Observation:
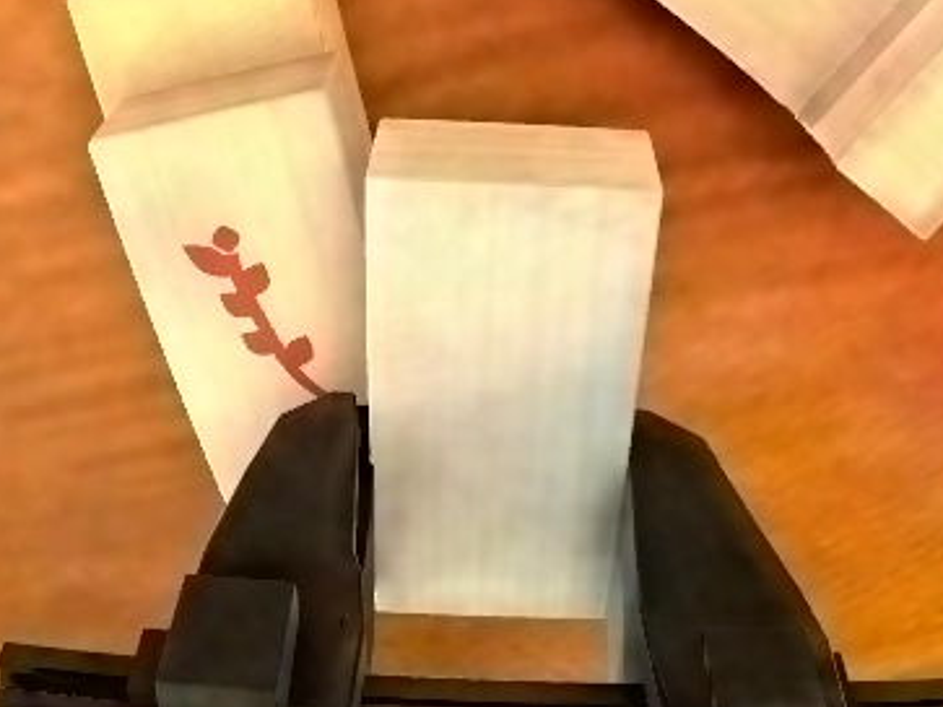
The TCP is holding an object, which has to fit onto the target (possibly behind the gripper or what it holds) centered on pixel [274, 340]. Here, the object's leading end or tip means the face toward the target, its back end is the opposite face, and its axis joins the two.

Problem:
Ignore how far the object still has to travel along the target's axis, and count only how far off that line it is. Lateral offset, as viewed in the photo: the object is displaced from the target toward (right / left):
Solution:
Right
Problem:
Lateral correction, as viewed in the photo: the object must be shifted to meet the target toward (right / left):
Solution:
Left
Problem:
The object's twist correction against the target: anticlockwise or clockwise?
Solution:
The twist correction is anticlockwise.
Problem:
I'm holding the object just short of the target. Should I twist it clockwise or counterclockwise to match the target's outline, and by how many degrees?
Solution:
Counterclockwise, 13.9 degrees.
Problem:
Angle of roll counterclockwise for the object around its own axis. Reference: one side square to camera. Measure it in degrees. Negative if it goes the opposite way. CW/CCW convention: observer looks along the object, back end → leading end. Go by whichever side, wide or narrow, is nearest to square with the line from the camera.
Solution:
-2.2
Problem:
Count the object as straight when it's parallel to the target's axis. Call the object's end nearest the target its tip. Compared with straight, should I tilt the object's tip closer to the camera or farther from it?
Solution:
Farther from the camera.
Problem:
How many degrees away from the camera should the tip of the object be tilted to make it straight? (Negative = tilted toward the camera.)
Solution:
2.3°
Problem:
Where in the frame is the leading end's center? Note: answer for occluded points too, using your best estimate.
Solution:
(501, 355)
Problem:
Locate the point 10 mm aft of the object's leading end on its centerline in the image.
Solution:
(500, 405)
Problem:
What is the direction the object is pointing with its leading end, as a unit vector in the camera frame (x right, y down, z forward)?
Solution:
[-0.04, -0.53, 0.85]
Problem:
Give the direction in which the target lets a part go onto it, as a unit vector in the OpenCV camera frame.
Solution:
[-0.06, -0.50, 0.86]
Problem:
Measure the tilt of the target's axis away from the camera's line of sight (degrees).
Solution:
33.3°
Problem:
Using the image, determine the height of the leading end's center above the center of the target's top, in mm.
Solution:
2 mm
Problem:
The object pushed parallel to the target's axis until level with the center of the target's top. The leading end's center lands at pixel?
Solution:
(501, 344)
